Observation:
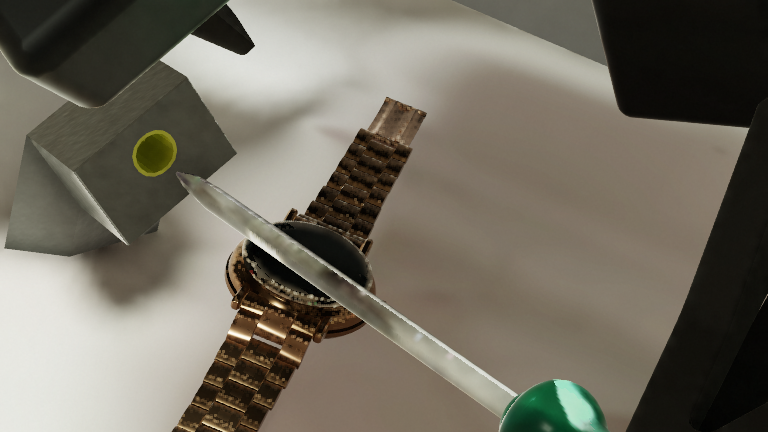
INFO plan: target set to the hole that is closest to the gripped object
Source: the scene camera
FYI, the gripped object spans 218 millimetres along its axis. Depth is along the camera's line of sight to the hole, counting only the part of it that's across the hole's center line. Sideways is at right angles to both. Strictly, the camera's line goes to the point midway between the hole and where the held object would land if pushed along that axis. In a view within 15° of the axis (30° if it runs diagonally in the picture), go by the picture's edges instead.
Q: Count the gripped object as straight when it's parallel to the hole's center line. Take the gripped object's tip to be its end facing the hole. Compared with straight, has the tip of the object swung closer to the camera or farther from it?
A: closer
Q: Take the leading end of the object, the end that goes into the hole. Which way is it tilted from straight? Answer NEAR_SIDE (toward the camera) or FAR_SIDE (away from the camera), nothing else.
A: NEAR_SIDE
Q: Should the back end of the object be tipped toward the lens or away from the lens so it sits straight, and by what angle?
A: Toward the lens, 5.8°
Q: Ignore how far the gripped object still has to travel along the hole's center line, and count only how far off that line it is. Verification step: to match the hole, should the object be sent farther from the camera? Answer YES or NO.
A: YES
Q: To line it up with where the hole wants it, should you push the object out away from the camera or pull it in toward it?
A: Push out
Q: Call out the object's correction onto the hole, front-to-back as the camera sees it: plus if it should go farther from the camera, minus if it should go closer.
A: +2.2 mm
